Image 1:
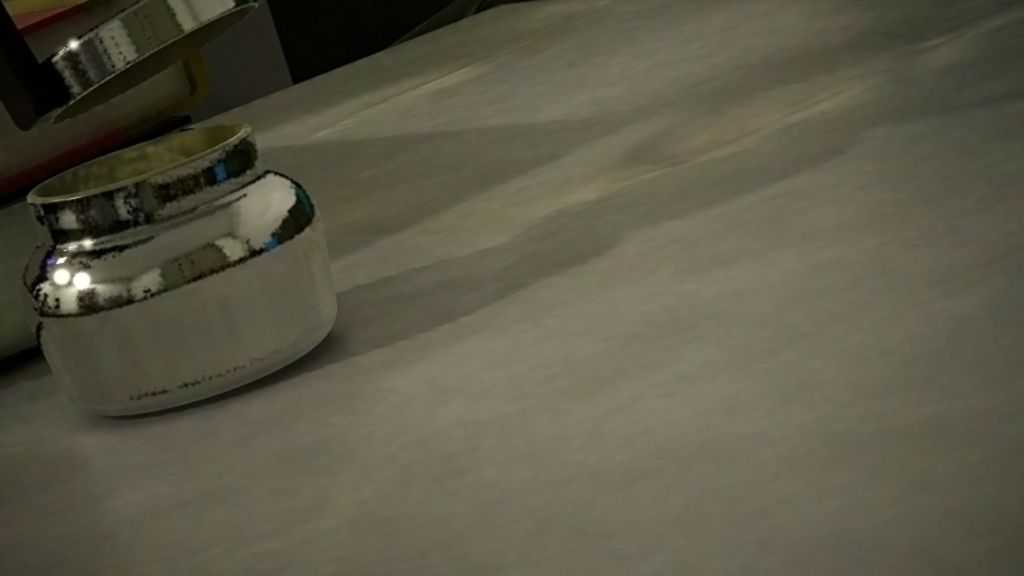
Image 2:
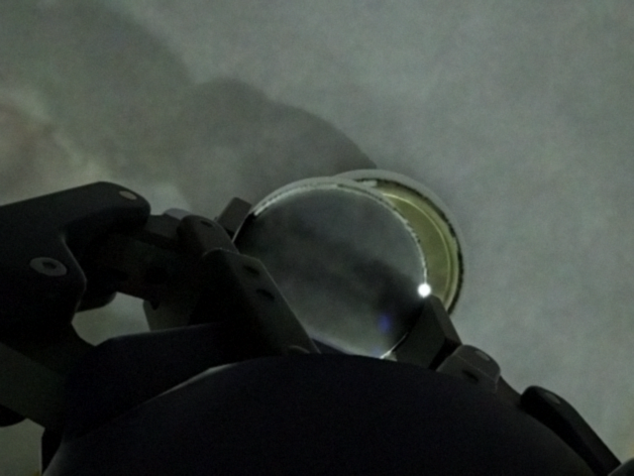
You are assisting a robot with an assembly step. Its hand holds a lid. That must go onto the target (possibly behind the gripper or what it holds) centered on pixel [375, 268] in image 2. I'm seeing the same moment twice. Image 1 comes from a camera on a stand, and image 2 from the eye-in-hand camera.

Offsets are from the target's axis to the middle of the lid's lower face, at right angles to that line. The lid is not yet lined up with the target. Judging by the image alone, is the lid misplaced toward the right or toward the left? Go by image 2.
Toward the left
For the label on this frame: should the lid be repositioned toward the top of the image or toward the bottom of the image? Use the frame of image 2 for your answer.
Top
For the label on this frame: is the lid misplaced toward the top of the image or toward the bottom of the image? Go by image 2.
Bottom
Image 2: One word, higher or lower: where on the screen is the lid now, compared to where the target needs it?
lower
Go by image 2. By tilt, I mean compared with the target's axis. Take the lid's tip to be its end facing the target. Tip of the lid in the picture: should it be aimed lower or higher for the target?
lower
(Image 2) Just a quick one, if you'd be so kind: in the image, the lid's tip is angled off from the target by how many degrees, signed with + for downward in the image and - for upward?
-17°
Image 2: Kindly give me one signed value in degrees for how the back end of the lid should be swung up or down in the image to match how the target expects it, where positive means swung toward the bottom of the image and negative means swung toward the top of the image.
-17°
